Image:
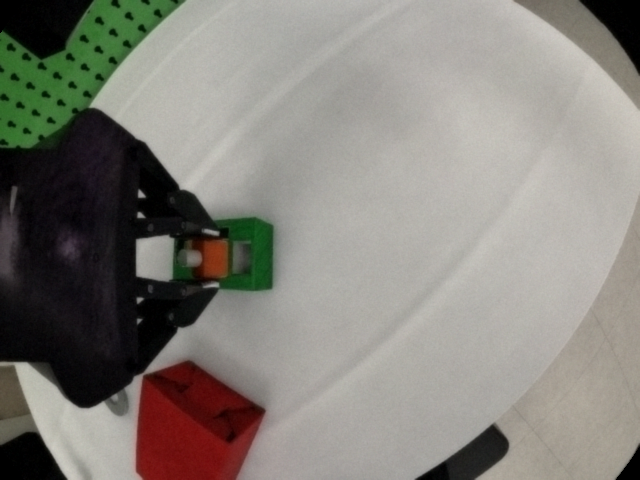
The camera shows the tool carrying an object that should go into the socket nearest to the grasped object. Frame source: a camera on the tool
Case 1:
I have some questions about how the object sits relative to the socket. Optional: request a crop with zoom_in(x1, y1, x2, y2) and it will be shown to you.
zoom_in(180, 210, 290, 320)
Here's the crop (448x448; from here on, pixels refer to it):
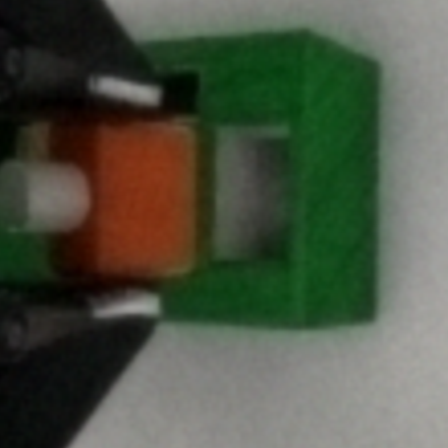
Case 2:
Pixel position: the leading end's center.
[171, 199]
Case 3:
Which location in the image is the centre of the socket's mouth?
[249, 193]
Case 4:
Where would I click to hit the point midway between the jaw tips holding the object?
[89, 198]
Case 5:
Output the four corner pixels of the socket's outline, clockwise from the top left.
[215, 125], [289, 122], [285, 264], [211, 262]
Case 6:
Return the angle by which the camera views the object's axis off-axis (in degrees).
41.4
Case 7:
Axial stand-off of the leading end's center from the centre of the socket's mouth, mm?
26.2 mm
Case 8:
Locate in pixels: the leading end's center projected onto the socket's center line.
[171, 181]
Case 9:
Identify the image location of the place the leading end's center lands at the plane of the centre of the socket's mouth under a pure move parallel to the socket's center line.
[249, 209]
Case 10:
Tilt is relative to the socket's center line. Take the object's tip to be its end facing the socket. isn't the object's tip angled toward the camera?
yes
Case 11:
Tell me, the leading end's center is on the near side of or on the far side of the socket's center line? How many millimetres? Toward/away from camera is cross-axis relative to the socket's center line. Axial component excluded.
0.5 mm to the near side
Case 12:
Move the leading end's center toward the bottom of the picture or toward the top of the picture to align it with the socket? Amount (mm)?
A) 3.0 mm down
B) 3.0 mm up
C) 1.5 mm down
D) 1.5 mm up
B
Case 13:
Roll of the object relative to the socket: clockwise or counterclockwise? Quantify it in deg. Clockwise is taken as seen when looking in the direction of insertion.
0.9 degrees clockwise
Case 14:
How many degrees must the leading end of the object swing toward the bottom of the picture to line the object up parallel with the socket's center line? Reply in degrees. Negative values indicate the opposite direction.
4.2
